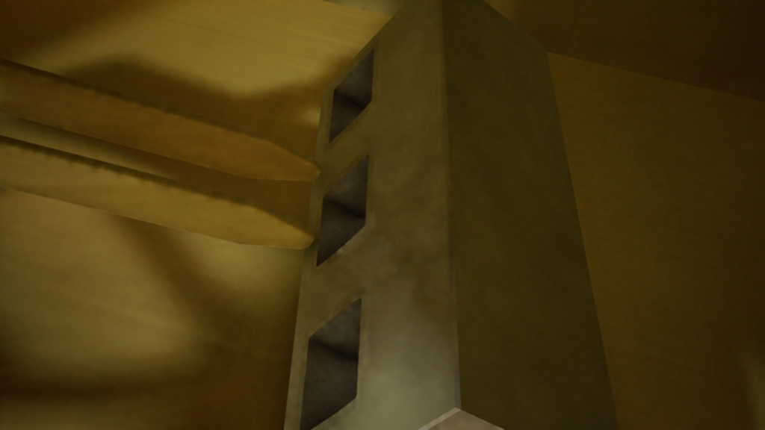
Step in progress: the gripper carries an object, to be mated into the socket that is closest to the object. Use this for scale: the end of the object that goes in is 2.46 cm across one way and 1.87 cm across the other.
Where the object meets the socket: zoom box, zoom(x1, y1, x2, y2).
zoom(0, 0, 420, 420)
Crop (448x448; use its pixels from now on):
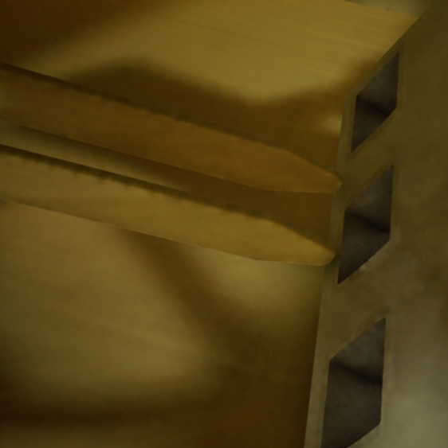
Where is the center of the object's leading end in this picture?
(336, 219)
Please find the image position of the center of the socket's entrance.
(365, 223)
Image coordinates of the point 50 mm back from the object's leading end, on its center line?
(134, 166)
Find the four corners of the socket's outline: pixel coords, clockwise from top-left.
(344, 208), (393, 162), (389, 241), (336, 287)
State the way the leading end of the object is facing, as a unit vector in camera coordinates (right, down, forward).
[0.91, 0.24, 0.33]
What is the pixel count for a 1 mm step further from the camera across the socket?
1.7
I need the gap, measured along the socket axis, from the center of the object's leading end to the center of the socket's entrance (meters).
0.0021 m
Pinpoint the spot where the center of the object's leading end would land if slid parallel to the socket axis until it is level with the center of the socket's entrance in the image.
(343, 222)
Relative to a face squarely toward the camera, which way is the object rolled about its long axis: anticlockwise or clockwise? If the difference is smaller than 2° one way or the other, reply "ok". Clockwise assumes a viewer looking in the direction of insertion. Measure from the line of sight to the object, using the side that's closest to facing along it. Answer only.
anticlockwise
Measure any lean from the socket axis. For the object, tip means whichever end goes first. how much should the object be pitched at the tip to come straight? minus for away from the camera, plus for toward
-7°
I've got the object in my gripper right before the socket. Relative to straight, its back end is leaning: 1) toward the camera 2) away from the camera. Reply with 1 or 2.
2
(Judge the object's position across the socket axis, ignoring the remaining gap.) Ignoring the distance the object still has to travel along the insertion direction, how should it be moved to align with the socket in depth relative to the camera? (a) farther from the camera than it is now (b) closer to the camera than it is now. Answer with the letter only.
b
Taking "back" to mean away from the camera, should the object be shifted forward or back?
forward
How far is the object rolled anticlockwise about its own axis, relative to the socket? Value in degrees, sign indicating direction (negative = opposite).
-9
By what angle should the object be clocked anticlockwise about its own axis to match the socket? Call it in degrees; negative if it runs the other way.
9
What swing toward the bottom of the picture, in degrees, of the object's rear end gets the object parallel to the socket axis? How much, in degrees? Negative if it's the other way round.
-13
